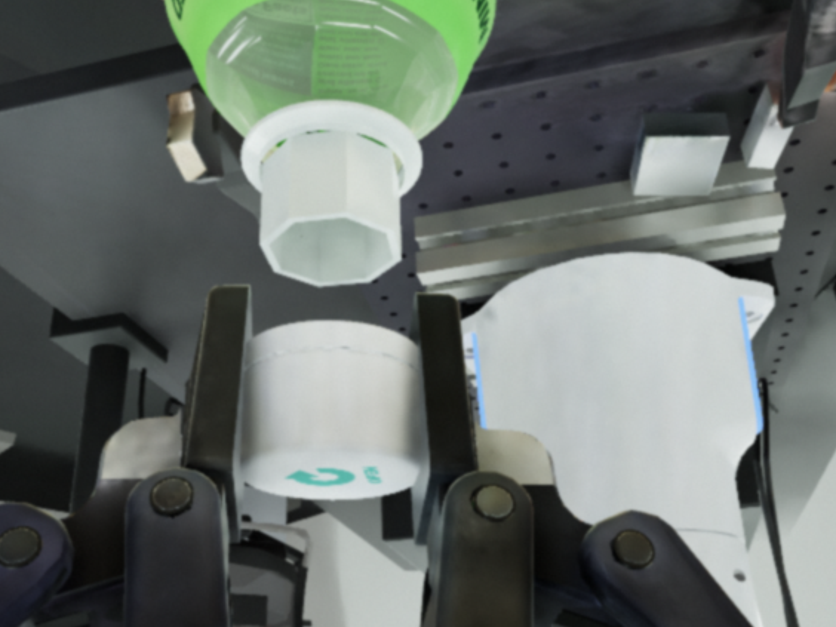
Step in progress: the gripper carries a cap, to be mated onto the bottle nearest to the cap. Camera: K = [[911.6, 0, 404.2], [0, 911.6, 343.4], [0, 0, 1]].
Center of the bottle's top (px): (331, 252)
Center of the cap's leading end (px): (332, 357)
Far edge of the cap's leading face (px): (332, 390)
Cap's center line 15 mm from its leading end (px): (331, 443)
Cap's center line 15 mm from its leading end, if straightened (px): (332, 443)
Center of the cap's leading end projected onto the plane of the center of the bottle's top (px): (332, 259)

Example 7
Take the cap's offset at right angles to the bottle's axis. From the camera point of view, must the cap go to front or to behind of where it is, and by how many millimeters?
To front, 2.4 mm

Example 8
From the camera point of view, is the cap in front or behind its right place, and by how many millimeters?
Behind, 2.4 mm

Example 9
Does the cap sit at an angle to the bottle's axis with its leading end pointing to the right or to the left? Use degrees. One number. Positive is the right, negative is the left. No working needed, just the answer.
1

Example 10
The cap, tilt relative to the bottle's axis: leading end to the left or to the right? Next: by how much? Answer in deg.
1° right

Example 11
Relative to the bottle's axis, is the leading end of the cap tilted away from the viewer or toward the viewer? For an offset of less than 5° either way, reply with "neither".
neither
